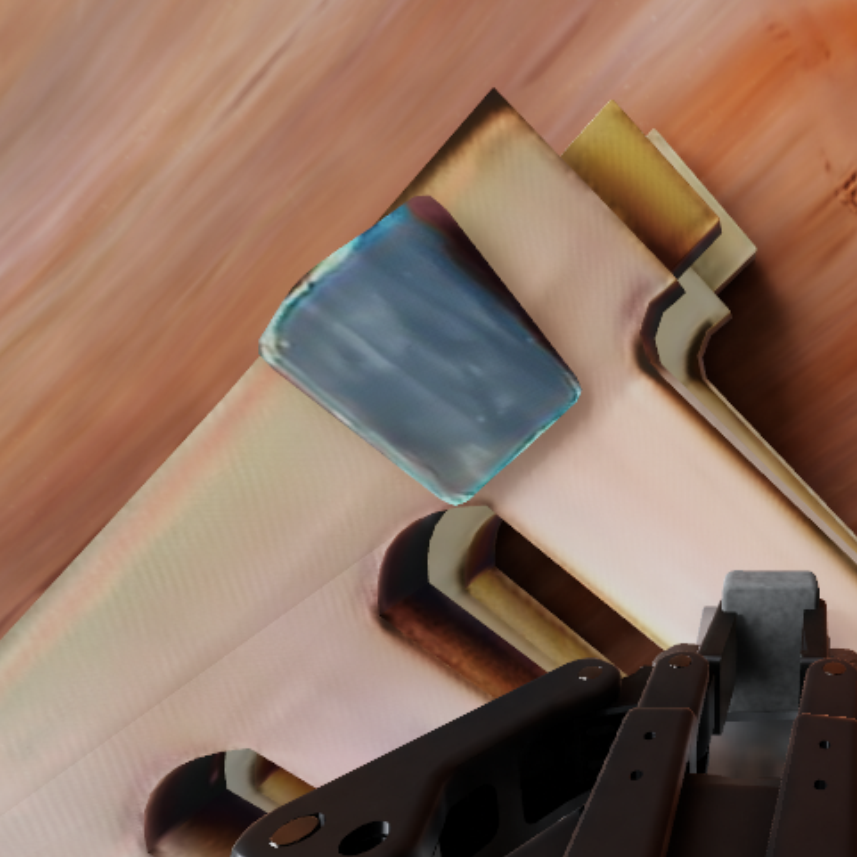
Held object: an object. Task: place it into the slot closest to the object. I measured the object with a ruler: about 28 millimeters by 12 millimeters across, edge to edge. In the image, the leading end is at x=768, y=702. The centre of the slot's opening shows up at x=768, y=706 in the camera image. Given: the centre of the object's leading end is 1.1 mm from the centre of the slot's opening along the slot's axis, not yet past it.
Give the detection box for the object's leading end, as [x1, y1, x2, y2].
[723, 690, 813, 715]
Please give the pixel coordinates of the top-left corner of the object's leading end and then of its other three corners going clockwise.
x=726, y=691, x=810, y=690, x=813, y=713, x=723, y=715
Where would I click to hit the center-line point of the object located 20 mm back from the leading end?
x=769, y=644
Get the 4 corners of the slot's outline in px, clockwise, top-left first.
x=722, y=695, x=813, y=692, x=818, y=718, x=720, y=722
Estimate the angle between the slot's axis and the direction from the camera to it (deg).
56
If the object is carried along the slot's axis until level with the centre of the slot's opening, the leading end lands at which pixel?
x=768, y=705
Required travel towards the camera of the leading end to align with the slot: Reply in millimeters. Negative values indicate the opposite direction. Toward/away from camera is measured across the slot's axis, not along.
+0.5
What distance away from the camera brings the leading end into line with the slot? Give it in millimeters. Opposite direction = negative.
-0.5
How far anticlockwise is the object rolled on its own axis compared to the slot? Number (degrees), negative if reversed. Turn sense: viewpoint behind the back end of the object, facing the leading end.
-1
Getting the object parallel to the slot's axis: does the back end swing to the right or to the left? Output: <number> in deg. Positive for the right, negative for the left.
0
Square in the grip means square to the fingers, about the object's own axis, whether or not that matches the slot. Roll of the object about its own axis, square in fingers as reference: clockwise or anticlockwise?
Anticlockwise
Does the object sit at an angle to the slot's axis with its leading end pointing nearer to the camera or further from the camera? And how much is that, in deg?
1° further
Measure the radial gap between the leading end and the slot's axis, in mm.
0.5
